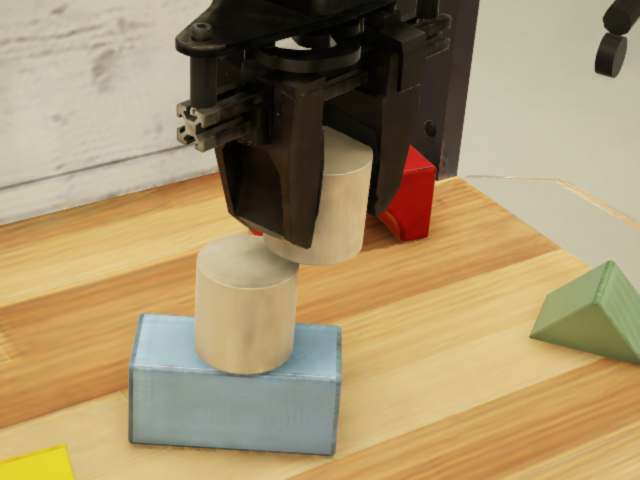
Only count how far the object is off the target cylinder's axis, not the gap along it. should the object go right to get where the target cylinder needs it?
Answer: no

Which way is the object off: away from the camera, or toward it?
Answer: away

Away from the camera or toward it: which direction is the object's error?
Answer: Away from the camera.
